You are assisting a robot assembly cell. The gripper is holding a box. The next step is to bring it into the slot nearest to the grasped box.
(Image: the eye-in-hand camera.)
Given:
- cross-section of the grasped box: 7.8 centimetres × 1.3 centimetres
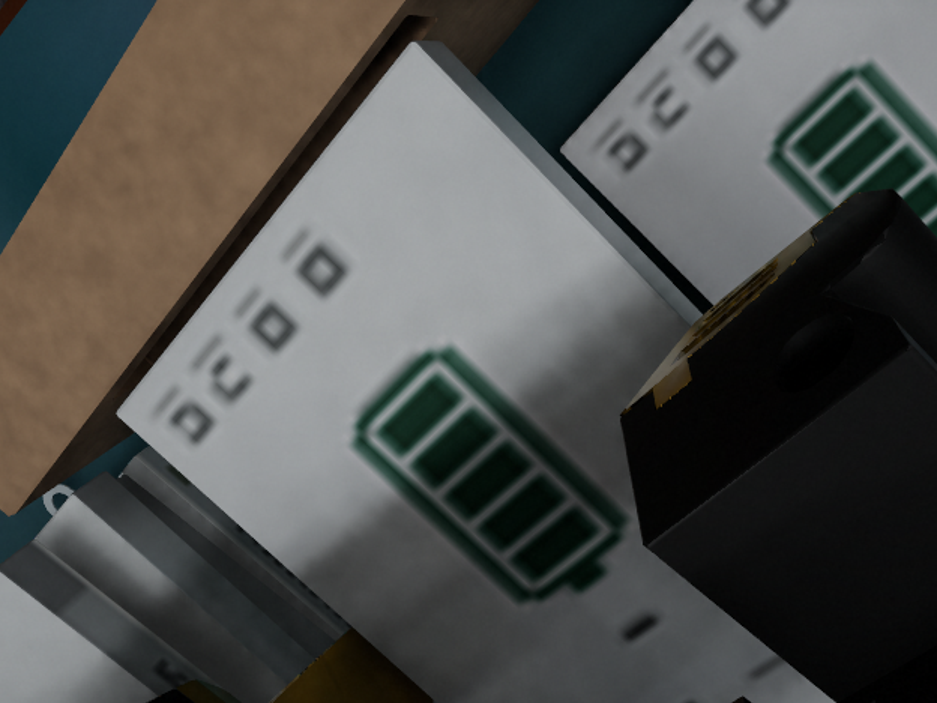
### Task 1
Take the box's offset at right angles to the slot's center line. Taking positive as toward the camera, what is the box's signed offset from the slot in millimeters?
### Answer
+4.4 mm
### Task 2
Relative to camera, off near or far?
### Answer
Near
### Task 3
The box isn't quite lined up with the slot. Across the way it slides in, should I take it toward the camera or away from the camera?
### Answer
away
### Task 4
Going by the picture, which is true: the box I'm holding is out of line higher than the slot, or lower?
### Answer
lower
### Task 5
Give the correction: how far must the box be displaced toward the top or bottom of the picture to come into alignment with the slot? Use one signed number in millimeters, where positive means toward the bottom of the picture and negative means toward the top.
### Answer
-1.9 mm
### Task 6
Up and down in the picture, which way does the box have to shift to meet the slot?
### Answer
Up
